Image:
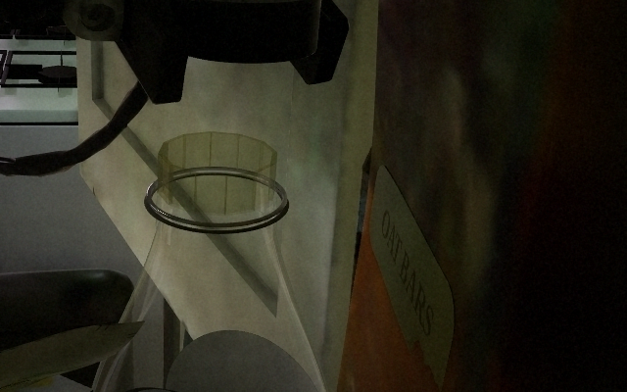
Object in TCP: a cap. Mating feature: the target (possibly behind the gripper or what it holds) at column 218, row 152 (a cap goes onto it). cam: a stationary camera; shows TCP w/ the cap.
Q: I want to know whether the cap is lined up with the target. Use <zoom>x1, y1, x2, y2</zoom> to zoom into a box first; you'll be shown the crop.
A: <zoom>70, 0, 350, 280</zoom>
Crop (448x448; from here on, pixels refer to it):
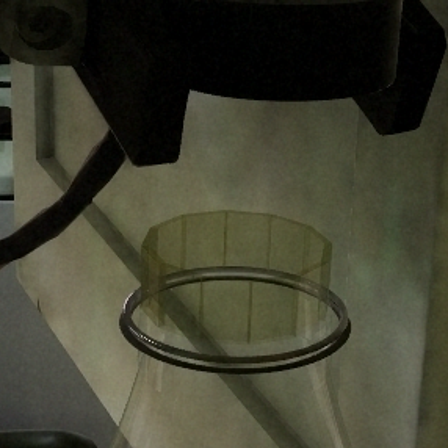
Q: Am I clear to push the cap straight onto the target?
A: Not yet. Tilt the cap's top 3 deg toward the viewer, pivoting on its leading end. Shift the cap 6.2 mm to the left. Then guide it straight on.
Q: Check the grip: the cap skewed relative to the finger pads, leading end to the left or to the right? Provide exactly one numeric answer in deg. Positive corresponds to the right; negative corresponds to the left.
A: -1
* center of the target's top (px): (238, 243)
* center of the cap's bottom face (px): (280, 76)
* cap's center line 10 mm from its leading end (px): (282, 16)
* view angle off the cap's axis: 77 deg
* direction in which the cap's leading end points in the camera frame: [-0.05, 0.93, 0.36]
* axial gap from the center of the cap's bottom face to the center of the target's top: 30.2 mm
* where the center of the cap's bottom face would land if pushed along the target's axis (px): (273, 244)
